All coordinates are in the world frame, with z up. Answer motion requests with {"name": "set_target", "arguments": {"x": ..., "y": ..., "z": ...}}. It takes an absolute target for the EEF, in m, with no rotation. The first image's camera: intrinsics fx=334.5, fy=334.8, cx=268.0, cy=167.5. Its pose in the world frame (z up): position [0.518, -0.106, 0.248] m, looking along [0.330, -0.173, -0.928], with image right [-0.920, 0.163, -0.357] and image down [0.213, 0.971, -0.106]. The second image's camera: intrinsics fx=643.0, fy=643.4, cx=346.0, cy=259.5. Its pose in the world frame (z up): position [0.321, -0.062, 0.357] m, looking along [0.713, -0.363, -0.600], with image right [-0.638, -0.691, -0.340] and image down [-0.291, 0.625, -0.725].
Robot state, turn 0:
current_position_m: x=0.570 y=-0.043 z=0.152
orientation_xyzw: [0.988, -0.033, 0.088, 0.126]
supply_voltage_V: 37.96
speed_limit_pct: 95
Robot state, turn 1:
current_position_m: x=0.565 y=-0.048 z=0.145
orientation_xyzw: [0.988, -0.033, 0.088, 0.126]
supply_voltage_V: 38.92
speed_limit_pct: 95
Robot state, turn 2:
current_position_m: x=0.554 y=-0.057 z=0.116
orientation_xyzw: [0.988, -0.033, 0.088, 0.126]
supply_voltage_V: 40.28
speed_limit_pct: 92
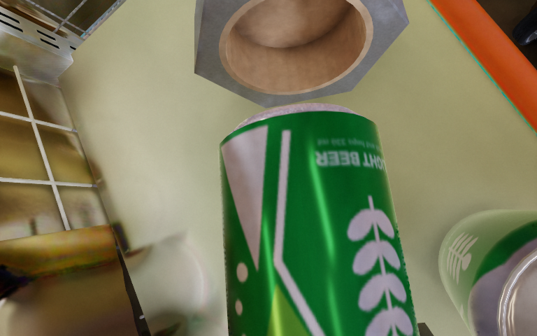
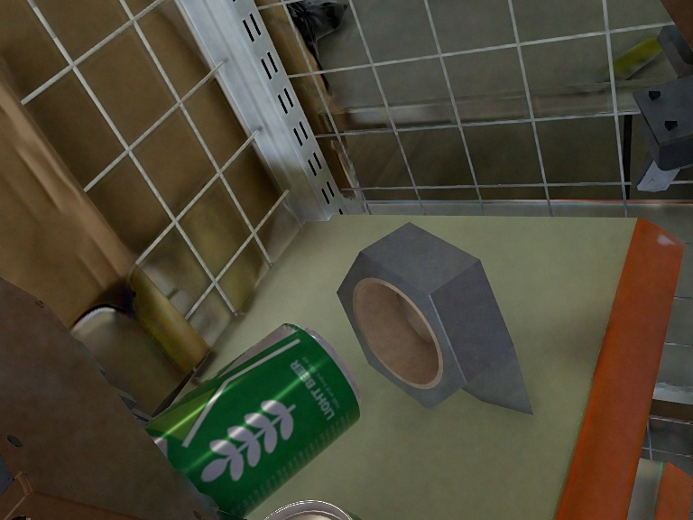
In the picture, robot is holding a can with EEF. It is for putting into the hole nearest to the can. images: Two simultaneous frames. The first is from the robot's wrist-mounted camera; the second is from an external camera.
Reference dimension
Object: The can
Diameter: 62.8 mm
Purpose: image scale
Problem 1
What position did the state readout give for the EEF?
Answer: x=0.554 y=-0.057 z=0.116
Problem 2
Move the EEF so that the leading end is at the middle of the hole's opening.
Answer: {"name": "set_target", "arguments": {"x": 0.551, "y": -0.099, "z": 0.100}}
